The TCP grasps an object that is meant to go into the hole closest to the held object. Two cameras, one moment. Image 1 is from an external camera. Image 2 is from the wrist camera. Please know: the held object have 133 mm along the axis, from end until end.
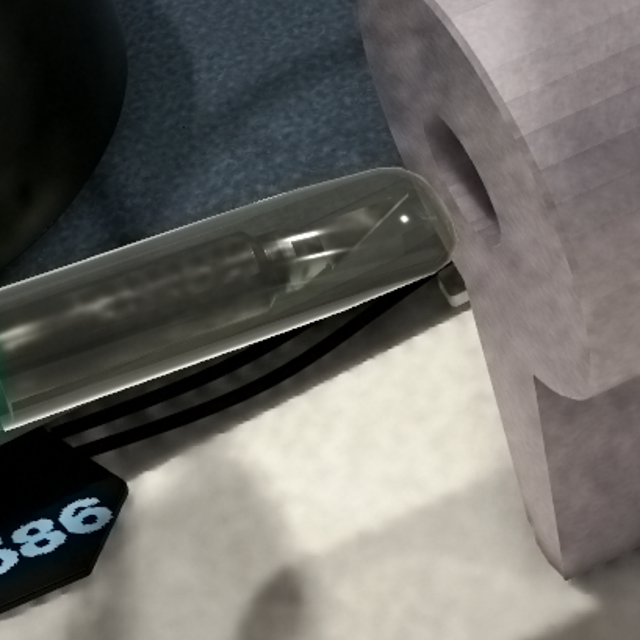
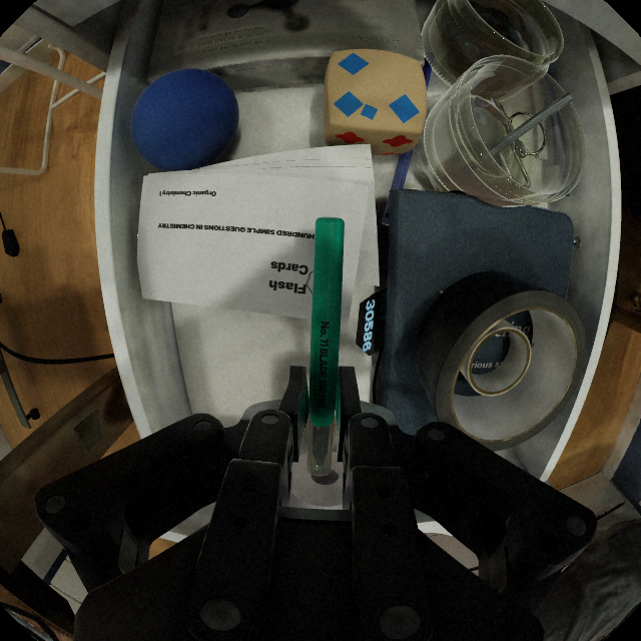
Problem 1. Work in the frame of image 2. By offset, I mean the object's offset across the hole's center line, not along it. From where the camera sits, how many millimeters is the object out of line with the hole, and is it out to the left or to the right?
3.5 mm, to the left
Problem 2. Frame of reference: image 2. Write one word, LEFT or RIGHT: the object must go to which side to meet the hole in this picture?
RIGHT
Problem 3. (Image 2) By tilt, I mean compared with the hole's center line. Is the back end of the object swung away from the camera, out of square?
No
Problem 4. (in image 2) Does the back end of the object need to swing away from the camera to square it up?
Yes
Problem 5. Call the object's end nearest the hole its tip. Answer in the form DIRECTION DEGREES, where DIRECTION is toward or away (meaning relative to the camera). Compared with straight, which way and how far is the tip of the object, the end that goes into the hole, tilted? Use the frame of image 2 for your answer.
away 8
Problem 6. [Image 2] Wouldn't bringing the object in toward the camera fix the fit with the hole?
No
